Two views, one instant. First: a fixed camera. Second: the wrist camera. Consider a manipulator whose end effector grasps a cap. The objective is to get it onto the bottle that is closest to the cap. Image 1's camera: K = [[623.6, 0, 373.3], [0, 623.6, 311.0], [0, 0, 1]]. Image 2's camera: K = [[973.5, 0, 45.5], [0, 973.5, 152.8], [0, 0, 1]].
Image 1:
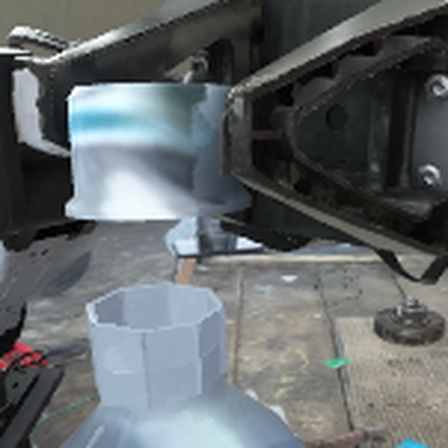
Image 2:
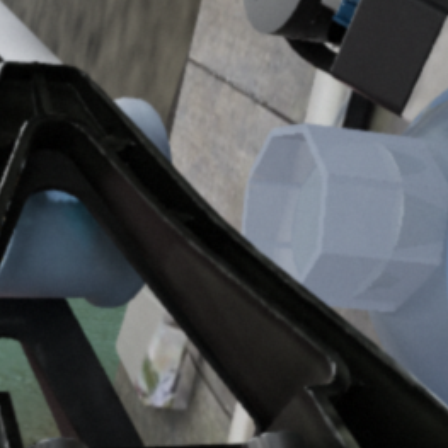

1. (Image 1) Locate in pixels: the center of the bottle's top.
[155, 304]

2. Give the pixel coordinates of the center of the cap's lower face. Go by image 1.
[162, 208]

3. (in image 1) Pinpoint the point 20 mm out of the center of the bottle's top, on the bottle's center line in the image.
[145, 212]

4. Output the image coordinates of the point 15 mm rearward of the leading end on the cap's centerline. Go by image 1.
[153, 126]

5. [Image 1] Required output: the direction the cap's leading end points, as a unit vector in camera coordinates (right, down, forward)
[0.02, 0.96, 0.27]

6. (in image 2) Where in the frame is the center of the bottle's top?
[280, 210]

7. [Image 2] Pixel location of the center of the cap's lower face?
[118, 202]

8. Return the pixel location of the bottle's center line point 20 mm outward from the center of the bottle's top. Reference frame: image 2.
[156, 194]

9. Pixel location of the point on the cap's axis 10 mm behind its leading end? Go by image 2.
[59, 195]

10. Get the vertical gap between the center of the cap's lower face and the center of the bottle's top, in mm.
22.7

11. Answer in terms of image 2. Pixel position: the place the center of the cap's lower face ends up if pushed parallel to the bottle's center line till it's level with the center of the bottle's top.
[251, 219]

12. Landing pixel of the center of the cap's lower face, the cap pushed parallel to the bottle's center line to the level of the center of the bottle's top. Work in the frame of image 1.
[172, 318]

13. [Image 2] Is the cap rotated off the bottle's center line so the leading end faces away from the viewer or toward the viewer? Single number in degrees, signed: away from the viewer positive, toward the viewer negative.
8

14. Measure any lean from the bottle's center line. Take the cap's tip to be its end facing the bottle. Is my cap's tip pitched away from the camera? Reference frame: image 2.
Yes.

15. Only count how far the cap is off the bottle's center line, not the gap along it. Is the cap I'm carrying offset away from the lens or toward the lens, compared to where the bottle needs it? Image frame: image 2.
It's offset away from the lens.

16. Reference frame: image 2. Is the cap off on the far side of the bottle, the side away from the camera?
Yes
